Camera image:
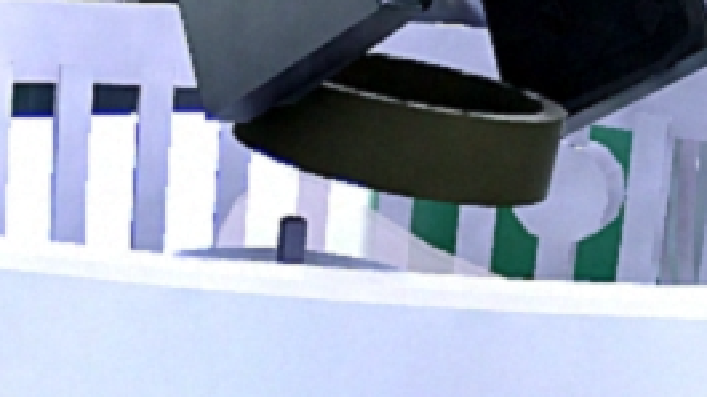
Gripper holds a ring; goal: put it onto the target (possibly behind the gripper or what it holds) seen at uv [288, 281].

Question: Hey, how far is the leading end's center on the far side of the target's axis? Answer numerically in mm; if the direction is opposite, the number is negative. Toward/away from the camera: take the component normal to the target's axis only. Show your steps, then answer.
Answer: Leading end at (389, 159), target at (288, 281)
Gap along the axis ≈ 10.9 mm
Pushed straight on, it lands at (378, 278)
Its miss has a component of 10.1 px away from the camera
Scale that way ≈ 2.49 px/mm
Offset = 10.1 / 2.49 = 4.1 mm
Answer: 4.1
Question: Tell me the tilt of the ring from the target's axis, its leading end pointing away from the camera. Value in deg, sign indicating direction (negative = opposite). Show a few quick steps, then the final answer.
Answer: If it were straight, the ring would be seen about 81° from end-on
It's seen about 79° from end-on
Its top leans 81 - 79 = 2° toward the camera, so its leading end points away from the camera
Answer: 2
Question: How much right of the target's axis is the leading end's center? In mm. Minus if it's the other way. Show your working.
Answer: Leading end at (389, 159), target at (288, 281)
Gap along the axis ≈ 10.9 mm
Pushed straight on, it lands at (378, 278)
Its miss has a component of 90.3 px right
Scale that way ≈ 11.25 px/mm
Offset = 90.3 / 11.25 = 8.0 mm
Answer: 8.0
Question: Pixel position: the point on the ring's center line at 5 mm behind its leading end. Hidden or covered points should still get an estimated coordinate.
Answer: (400, 105)
